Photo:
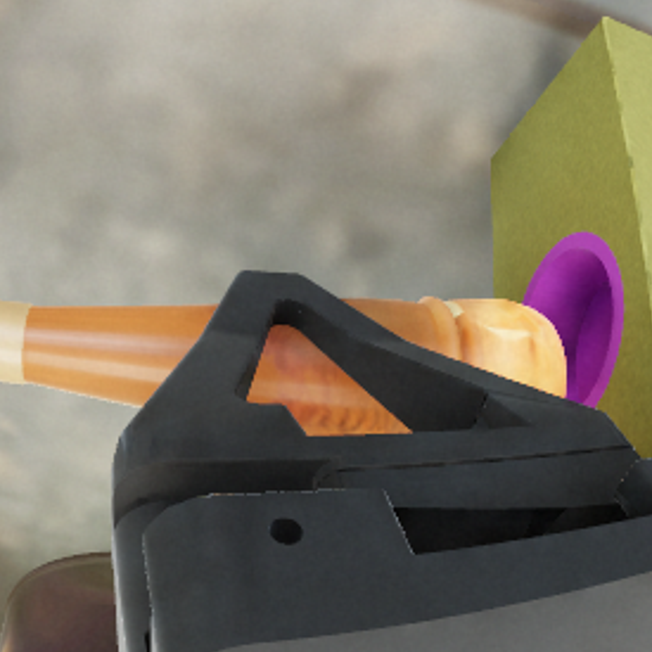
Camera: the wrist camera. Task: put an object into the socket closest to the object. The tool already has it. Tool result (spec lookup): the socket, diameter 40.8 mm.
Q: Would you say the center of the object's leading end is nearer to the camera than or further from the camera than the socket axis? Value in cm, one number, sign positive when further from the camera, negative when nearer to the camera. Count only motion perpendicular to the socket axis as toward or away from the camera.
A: 0.6
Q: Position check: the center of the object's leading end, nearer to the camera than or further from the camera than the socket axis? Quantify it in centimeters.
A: Further, 0.6 cm
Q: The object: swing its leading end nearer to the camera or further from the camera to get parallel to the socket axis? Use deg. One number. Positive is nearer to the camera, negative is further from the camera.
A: 1
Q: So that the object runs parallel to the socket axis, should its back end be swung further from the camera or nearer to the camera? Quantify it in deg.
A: Further, 1°
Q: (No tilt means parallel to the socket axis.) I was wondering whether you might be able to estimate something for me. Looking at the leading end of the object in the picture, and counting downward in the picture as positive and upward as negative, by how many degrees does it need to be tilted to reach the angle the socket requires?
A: +7°
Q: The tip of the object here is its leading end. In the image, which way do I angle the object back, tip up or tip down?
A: Tip down
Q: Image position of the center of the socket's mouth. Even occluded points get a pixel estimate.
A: x=561, y=333
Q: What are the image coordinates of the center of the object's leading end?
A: x=535, y=382
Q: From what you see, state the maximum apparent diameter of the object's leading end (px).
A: 136 px
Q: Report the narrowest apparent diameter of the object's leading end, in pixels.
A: 67 px
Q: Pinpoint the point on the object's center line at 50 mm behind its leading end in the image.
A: x=326, y=371
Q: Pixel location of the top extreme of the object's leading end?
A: x=541, y=314
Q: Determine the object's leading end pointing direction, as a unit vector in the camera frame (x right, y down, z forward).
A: [0.92, 0.11, 0.37]
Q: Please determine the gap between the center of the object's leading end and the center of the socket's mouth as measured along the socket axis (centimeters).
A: 0.1 cm
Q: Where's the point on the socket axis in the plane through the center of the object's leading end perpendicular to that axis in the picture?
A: x=556, y=332
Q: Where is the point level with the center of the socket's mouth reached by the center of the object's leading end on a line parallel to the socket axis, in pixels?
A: x=540, y=383
